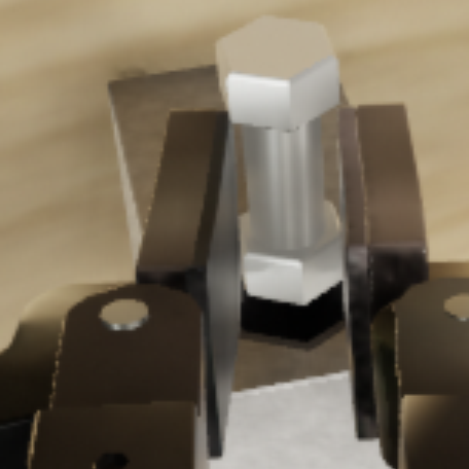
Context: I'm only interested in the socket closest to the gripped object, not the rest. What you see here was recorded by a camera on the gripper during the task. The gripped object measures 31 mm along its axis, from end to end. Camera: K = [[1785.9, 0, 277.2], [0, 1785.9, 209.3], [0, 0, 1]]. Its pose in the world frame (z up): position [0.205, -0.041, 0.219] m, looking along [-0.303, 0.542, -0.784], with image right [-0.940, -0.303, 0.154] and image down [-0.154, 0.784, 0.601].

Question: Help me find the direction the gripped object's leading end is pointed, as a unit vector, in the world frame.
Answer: [-0.37, 0.93, -0.02]
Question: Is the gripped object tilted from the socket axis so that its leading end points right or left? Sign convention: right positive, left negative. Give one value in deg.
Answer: 0
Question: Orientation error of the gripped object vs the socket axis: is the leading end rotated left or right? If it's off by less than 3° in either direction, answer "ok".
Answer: ok
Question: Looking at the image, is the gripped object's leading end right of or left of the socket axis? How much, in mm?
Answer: 0 mm
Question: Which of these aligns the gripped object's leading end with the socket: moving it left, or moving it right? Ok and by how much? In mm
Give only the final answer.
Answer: 0 mm
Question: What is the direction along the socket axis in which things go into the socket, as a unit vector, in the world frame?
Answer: [-0.37, 0.93, 0.00]
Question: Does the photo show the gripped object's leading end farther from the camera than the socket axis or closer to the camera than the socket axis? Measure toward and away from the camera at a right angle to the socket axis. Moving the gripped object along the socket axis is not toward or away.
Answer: Closer
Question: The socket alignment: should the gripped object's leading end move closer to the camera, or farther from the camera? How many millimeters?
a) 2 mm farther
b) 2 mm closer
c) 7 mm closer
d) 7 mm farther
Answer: d
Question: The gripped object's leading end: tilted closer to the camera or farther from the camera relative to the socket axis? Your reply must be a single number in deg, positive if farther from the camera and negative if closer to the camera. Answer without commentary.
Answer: +1
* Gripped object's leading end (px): (292, 270)
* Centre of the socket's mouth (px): (293, 299)
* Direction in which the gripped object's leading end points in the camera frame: [0.06, 0.77, 0.63]
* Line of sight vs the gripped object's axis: 49°
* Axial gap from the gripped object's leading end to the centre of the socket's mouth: 10 mm
